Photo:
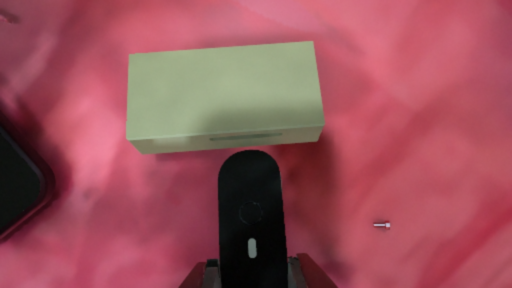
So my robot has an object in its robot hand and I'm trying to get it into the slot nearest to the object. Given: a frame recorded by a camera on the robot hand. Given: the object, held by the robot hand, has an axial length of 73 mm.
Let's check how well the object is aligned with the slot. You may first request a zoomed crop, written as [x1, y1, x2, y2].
[130, 30, 380, 280]
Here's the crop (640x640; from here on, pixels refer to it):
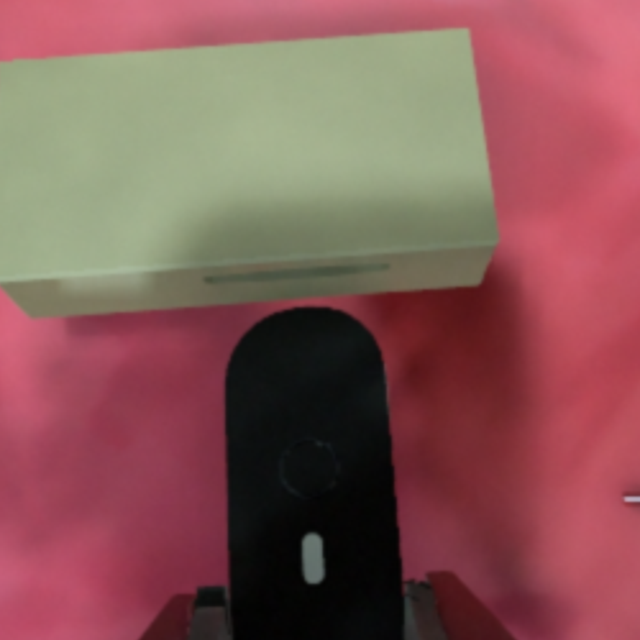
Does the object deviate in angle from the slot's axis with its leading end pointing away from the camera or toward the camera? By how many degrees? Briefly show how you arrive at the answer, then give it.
If it were straight, the object would be seen about 72° from end-on
It's seen about 70° from end-on
Its tail end leans 72 - 70 = 2° toward the camera, so its leading end points away from the camera
So: away, 2°
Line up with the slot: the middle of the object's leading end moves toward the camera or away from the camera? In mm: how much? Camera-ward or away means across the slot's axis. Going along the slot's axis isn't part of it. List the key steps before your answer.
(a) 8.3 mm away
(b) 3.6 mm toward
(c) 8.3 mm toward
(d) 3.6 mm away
Leading end at [300, 308], slot at [297, 273]
Gap along the axis ≈ 1.1 mm
Pushed straight in, it lands at [300, 299]
Its miss has a component of 25.6 px away from the camera
Scale that way ≈ 3.1 px/mm
Offset = 25.6 / 3.1 = 8.3 mm
So: c
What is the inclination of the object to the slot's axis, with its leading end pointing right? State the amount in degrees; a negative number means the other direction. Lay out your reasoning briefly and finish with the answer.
Leading end at [300, 308]
30 mm back along its center line: [315, 593]
If it were straight, that would be at [321, 593]
The difference has a component of 5.8 px left
At about 10.06 px/mm, that's 5.8 / 10.06 = 0.6 mm
Its tail end leans asin(0.6 / 30) = 1° that way, so its leading end points right
So: 1
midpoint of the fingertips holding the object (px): [317, 636]
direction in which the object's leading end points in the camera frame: [-0.06, -0.93, 0.35]
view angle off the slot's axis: 70°
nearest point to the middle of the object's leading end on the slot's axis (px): [297, 283]
